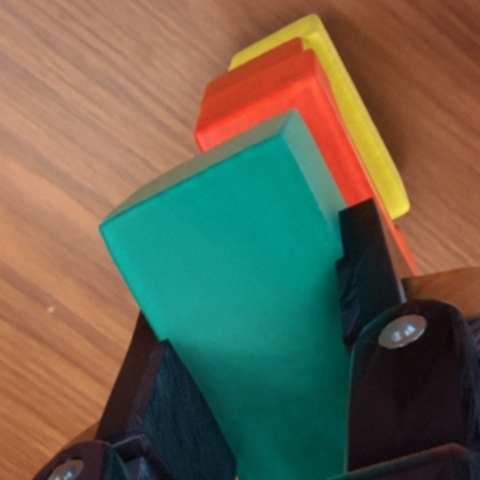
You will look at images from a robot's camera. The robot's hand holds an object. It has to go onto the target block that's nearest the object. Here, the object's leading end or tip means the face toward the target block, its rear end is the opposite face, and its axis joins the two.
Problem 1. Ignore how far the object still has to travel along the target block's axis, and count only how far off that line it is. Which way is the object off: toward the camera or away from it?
Toward the camera, 3.2 mm.
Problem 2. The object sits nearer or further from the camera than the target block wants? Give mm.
Nearer, 3.2 mm.
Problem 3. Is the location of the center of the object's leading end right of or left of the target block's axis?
Left
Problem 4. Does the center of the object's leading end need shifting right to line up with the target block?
Yes
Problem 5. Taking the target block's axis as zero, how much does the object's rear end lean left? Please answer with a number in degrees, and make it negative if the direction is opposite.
3
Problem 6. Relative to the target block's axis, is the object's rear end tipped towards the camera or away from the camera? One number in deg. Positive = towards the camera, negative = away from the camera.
8
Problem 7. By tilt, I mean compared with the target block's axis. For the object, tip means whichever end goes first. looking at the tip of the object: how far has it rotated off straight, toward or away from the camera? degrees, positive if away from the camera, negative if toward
+8°
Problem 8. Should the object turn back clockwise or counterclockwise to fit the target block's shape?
clockwise
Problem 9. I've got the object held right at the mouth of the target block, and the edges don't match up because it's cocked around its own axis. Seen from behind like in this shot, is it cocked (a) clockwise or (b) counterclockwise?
b
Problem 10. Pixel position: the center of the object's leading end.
(300, 297)
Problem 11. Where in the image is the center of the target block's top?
(312, 225)
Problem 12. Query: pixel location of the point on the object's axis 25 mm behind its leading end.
(290, 359)
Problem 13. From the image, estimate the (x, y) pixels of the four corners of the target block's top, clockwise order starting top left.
(186, 134), (317, 72), (430, 310), (308, 357)
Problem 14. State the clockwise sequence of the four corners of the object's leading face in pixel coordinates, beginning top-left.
(144, 181), (296, 103), (453, 411), (304, 470)
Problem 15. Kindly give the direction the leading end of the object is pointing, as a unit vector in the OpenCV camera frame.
[0.14, -0.24, 0.96]
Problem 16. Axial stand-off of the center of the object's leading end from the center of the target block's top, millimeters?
38.4 mm
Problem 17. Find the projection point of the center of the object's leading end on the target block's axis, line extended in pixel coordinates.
(317, 313)
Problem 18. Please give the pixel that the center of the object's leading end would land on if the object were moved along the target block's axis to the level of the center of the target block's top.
(299, 211)
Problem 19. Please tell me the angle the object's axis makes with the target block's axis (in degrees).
9°
